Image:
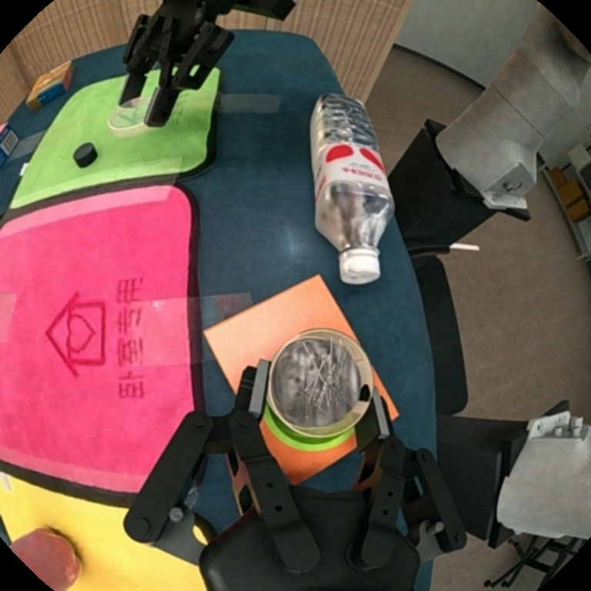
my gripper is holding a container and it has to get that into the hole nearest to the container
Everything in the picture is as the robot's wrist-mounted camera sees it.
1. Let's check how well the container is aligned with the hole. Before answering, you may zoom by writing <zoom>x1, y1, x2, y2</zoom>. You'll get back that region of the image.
<zoom>200, 260, 410, 470</zoom>
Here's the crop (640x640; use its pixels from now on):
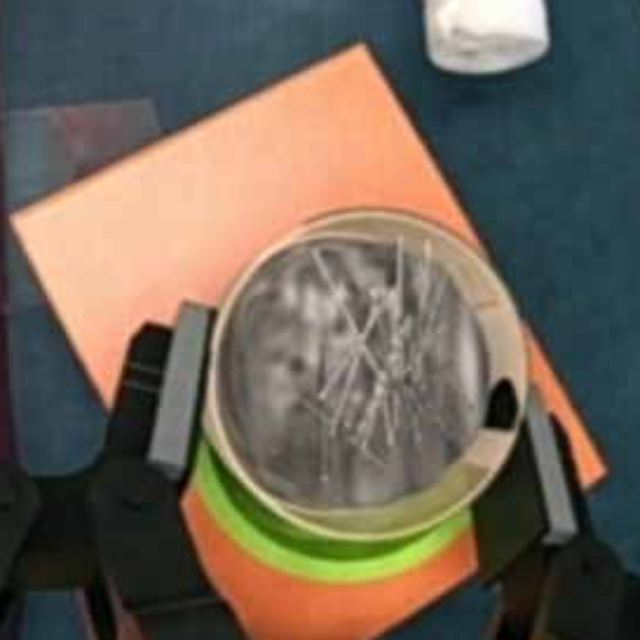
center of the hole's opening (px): (355, 420)
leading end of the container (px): (339, 374)
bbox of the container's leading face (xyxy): [194, 232, 472, 515]
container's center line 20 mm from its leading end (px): (370, 375)
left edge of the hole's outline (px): (206, 422)
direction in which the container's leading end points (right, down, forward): [-0.21, 0.30, 0.93]
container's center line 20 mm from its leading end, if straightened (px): (366, 377)
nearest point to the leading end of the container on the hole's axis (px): (361, 422)
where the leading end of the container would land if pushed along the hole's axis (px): (334, 373)
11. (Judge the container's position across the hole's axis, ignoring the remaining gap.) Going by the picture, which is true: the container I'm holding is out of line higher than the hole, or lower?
higher
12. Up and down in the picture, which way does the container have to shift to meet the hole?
Down
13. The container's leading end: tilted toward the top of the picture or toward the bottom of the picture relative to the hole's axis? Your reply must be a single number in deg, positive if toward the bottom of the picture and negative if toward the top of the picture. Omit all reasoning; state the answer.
1
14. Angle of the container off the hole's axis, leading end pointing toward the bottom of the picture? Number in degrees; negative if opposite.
1
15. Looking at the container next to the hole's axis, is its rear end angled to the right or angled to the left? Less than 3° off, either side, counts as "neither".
neither
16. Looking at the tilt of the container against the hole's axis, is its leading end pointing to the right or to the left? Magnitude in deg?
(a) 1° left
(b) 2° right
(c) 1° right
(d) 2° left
d
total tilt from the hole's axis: 2°
